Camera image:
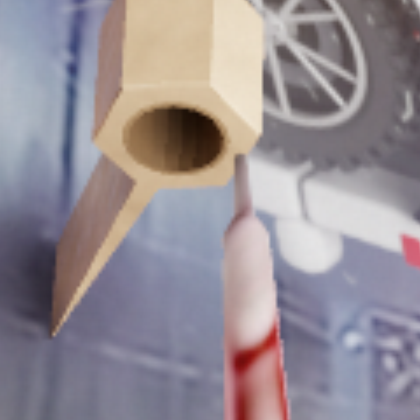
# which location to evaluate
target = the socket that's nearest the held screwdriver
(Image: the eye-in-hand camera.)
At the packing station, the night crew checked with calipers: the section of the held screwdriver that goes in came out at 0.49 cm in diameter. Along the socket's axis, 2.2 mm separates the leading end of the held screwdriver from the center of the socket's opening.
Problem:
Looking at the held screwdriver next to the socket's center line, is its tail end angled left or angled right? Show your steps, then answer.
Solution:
Leading end at (240, 156)
20 mm back along its center line: (249, 303)
If it were straight, that would be at (236, 313)
The difference has a component of 12.6 px right
At about 9.67 px/mm, that's 12.6 / 9.67 = 1.3 mm
Its tail end leans asin(1.3 / 20) = 4° that way, so its leading end points left
Answer: Right
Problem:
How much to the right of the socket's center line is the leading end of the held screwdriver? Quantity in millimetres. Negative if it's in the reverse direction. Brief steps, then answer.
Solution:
Leading end at (240, 156), socket at (176, 140)
Gap along the axis ≈ 2.2 mm
Pushed straight in, it lands at (240, 140)
Its miss has a component of 64.6 px right
Scale that way ≈ 9.11 px/mm
Offset = 64.6 / 9.11 = 7.1 mm
Answer: 7.1
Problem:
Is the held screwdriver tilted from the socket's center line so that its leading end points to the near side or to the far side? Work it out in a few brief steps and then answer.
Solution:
If it were straight, the held screwdriver would be seen about 50° from end-on
It's seen about 46° from end-on
Its tail end leans 50 - 46 = 4° to the near side, so its leading end points to the far side
Answer: Far side
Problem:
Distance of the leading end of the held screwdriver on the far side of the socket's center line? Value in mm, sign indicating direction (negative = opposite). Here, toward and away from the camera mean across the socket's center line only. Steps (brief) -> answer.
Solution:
Leading end at (240, 156), socket at (176, 140)
Gap along the axis ≈ 2.2 mm
Pushed straight in, it lands at (240, 140)
Its miss has a component of 2.5 px to the near side
Scale that way ≈ 6.23 px/mm
Offset = 2.5 / 6.23 = 0.4 mm
Answer: -0.4
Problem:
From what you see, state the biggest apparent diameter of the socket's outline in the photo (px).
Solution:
95 px
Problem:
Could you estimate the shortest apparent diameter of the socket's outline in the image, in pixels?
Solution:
65 px
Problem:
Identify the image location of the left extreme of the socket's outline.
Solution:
(127, 137)
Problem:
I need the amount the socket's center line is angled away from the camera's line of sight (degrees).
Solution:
50°
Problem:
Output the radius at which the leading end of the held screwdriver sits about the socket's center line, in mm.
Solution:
7.1 mm
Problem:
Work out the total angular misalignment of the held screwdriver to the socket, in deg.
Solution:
6°
